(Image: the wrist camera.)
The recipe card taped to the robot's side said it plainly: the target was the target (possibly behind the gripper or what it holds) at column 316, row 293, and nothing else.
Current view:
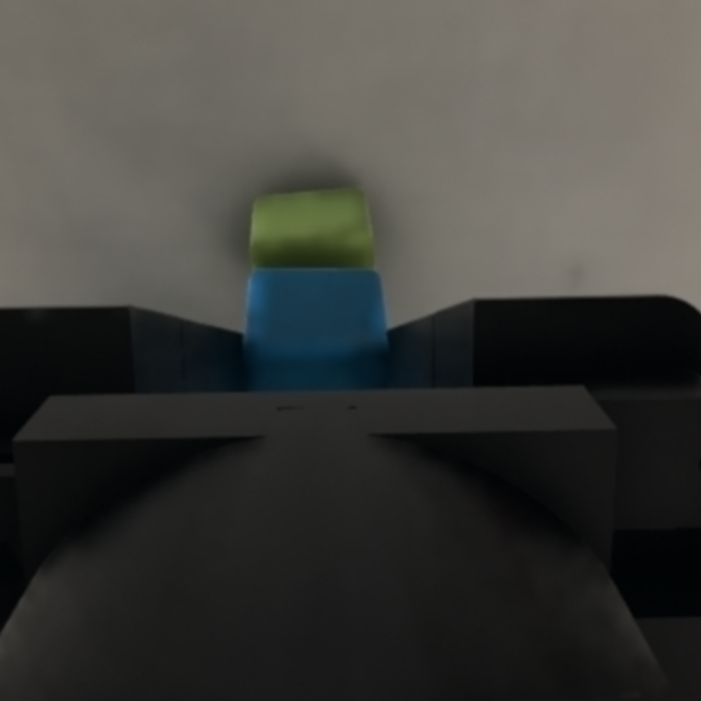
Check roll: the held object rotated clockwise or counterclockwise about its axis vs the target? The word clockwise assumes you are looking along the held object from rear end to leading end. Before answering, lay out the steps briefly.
Across its leading end, its midline runs from (252, 314) to (377, 314)
Matched to the target, that would run from (253, 319) to (377, 309)
So it's rolled about 6° clockwise
Final answer: clockwise

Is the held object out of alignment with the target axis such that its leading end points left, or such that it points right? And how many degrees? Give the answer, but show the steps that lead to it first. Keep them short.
Leading end at (315, 314)
20 mm back along its center line: (315, 379)
If it were straight, that would be at (317, 372)
The difference has a component of 1.7 px left
At about 5.32 px/mm, that's 1.7 / 5.32 = 0.3 mm
Its rear end leans asin(0.3 / 20) = 1° that way, so its leading end points right
Final answer: 1° right

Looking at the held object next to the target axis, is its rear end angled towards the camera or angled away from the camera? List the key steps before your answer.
Leading end at (315, 314)
20 mm back along its center line: (315, 379)
If it were straight, that would be at (317, 372)
The difference has a component of 7.4 px away from the camera
At about 4.29 px/mm, that's 7.4 / 4.29 = 1.7 mm
Its rear end leans asin(1.7 / 20) = 5° that way, so its leading end points towards the camera
Final answer: away

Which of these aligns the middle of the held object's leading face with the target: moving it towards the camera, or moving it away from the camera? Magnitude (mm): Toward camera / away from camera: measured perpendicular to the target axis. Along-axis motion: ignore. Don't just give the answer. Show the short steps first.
Leading end at (315, 314), target at (316, 293)
Gap along the axis ≈ 11.0 mm
Pushed straight on, it lands at (313, 286)
Its miss has a component of 6.8 px towards the camera
Scale that way ≈ 3.91 px/mm
Offset = 6.8 / 3.91 = 1.7 mm
Final answer: 1.7 mm away

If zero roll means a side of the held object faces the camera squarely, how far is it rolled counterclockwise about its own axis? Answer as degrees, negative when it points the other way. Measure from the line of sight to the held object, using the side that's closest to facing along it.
-1
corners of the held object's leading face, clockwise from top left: (250, 263), (380, 264), (374, 360), (254, 360)
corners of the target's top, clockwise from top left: (250, 248), (370, 238), (377, 335), (264, 345)
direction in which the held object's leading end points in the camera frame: [-0.03, -0.56, 0.83]
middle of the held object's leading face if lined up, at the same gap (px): (317, 321)
